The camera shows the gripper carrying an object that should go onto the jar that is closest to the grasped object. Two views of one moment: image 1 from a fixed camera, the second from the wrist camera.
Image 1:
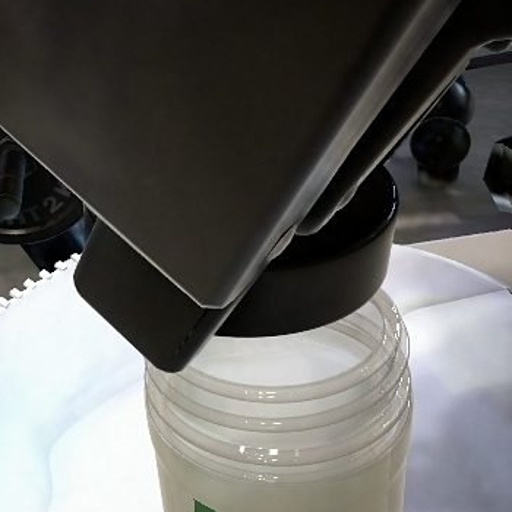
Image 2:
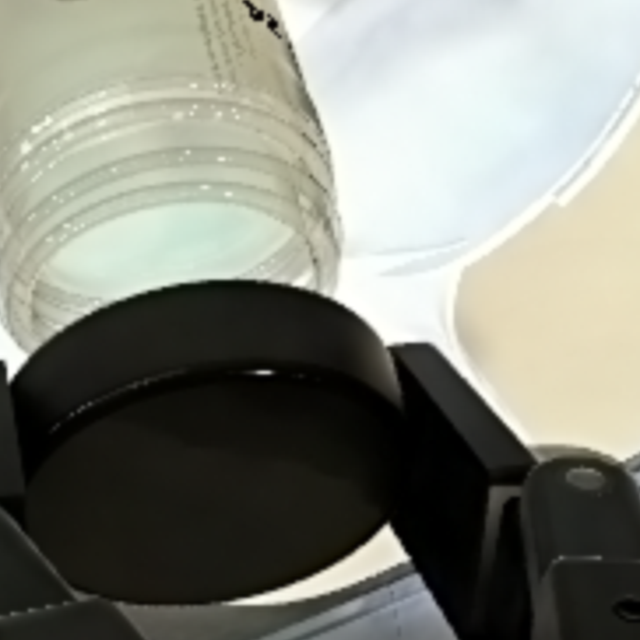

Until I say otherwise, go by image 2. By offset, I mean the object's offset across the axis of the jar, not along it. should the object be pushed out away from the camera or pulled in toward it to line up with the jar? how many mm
pulled in toward the camera, 6 mm
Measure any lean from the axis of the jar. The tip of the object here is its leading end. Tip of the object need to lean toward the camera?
Yes
